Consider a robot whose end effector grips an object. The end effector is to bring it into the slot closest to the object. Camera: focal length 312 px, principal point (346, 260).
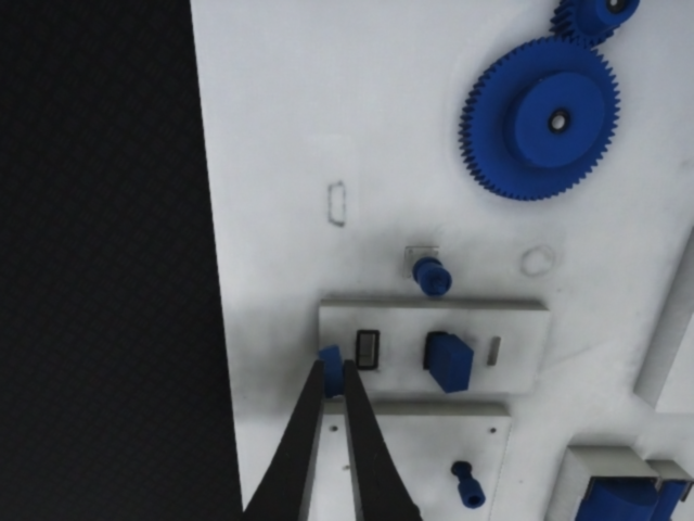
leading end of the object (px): (334, 364)
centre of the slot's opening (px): (367, 350)
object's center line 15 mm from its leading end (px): (334, 374)
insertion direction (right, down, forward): [-0.01, -0.30, 0.95]
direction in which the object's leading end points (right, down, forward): [-0.03, 0.04, 1.00]
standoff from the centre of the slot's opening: 9.9 mm
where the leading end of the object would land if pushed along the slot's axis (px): (335, 352)
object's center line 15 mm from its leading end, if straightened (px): (333, 385)
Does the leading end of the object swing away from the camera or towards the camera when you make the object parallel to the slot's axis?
towards
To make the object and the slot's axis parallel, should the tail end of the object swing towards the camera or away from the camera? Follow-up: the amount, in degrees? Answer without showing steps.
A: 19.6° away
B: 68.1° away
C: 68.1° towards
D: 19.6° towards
A
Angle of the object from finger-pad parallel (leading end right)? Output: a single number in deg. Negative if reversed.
0.1
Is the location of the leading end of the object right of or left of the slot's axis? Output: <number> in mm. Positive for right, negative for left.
-16.4
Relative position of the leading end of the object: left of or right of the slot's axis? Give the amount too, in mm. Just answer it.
16.4 mm left
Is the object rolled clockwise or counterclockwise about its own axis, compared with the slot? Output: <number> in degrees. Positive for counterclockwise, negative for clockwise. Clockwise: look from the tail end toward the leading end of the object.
15.0
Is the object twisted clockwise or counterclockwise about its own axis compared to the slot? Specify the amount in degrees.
15.0° counterclockwise
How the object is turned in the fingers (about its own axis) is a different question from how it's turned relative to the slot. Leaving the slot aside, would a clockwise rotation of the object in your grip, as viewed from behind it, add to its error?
No
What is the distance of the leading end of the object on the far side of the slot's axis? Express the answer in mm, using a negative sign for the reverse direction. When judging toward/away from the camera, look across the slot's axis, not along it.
0.3
